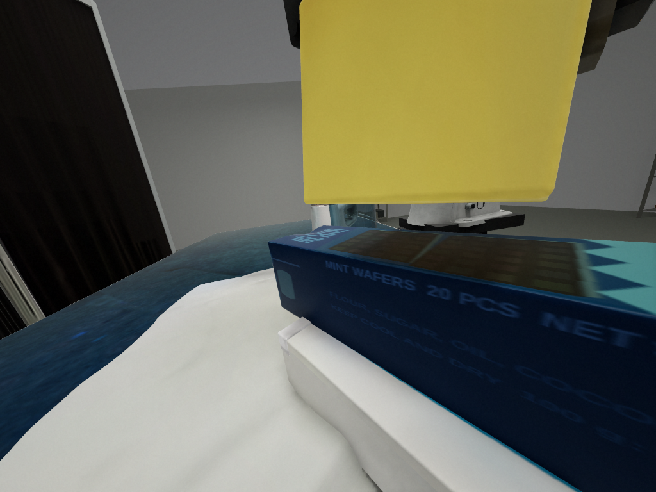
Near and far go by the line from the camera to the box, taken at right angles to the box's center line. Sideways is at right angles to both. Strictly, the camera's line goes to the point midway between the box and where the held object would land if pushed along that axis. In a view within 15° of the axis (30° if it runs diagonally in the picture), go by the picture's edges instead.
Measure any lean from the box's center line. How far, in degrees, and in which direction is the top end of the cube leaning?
4° to the right
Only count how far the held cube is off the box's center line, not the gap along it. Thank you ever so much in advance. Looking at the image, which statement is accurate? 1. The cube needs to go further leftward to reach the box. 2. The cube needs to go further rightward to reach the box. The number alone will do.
2
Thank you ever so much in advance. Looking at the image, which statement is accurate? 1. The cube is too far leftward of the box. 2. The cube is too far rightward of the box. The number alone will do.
1
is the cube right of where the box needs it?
no
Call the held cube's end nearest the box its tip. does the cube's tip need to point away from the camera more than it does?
yes
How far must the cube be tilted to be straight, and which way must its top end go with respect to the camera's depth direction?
7 degrees, top end toward the camera
